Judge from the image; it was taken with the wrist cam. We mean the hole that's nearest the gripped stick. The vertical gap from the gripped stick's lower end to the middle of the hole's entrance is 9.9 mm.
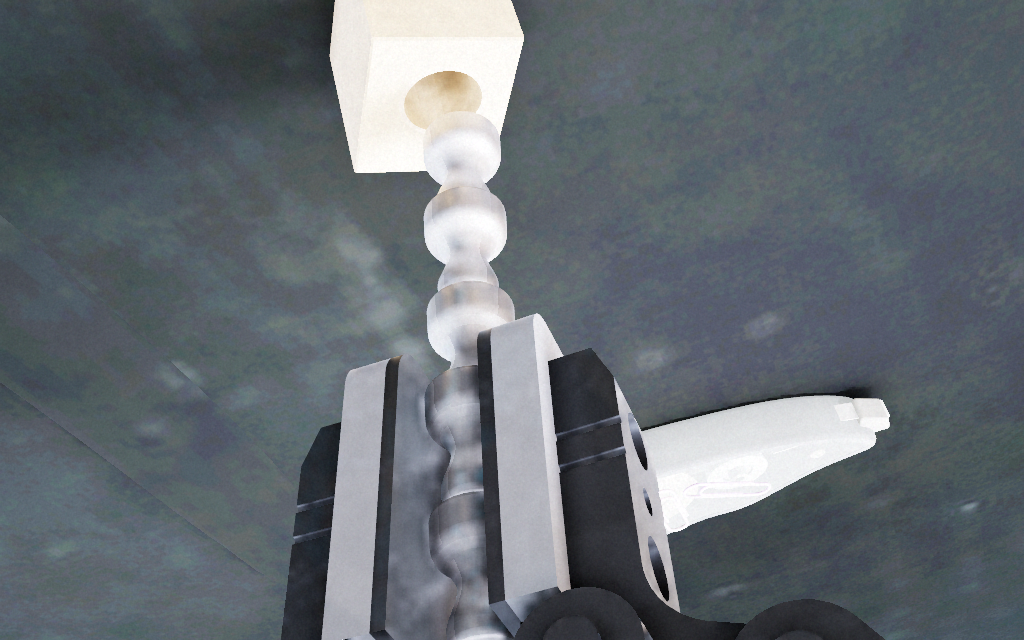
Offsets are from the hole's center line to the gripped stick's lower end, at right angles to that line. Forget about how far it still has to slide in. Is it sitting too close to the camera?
Yes

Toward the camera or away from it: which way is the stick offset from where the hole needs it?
Toward

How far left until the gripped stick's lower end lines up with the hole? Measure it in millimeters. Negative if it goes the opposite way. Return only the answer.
1

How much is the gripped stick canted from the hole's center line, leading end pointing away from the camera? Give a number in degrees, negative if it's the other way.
8

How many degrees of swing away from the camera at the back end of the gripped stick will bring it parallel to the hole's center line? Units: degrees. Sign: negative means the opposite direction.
8
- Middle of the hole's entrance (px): (443, 101)
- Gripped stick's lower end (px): (461, 140)
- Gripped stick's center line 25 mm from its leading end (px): (467, 264)
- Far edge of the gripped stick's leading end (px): (468, 169)
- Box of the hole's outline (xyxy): [404, 70, 482, 130]
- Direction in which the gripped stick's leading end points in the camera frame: [-0.06, -0.73, 0.68]
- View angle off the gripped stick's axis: 39°
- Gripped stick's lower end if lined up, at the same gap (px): (456, 148)
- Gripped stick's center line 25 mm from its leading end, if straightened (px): (500, 274)
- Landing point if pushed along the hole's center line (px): (447, 93)
